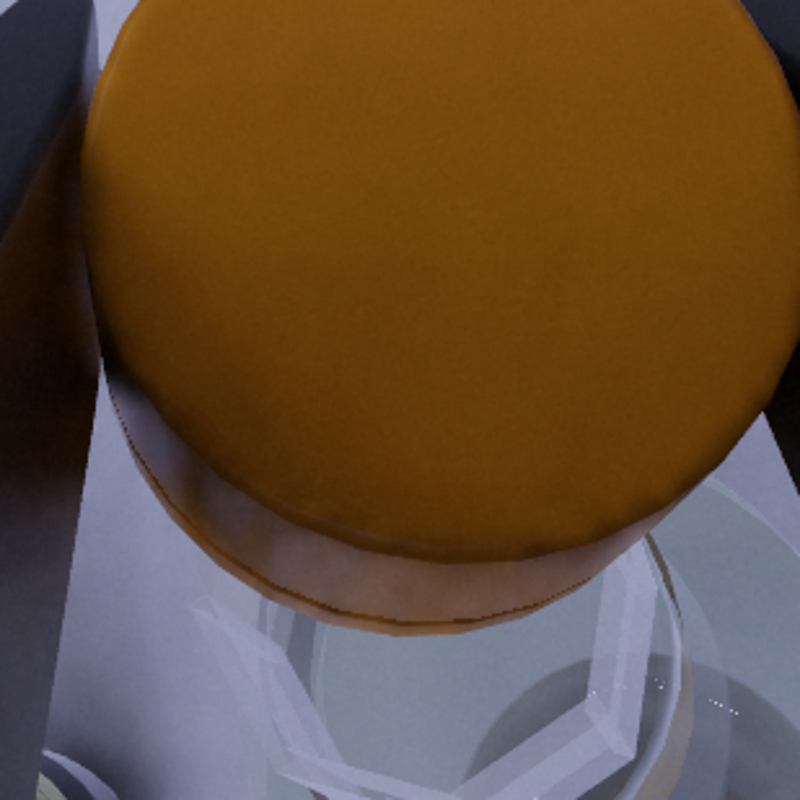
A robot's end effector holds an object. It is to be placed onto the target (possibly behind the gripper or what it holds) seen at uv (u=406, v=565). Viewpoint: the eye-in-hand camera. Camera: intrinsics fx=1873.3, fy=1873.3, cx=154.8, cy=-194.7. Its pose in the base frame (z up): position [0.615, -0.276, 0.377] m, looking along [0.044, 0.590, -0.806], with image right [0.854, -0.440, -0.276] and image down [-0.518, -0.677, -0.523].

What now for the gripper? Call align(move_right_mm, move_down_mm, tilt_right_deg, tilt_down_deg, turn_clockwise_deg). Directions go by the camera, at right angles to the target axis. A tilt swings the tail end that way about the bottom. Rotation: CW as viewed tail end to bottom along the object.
align(-3.7, 9.6, -14, -4, 0)
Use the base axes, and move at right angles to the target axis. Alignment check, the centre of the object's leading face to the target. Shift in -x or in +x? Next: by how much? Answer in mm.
7.7 mm -x
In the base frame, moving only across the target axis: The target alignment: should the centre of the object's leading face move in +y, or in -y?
-y
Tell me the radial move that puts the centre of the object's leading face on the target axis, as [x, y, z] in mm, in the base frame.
[-7.7, -6.9, 0.0]
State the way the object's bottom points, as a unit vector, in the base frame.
[-0.18, 0.18, -0.97]
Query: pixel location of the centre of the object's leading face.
(400, 313)
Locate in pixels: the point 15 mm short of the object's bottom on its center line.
(424, 239)
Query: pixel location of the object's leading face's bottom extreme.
(421, 642)
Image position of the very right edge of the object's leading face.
(702, 305)
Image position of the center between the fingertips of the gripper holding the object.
(353, 73)
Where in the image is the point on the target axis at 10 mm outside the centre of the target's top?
(377, 531)
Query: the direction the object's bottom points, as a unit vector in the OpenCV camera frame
[0.03, 0.48, 0.88]
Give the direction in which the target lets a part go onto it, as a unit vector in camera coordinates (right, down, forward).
[0.28, 0.52, 0.81]
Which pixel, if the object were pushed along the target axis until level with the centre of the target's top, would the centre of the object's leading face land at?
(451, 404)
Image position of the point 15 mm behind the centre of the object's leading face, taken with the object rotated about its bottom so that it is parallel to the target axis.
(349, 222)
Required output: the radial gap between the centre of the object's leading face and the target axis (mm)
10.3
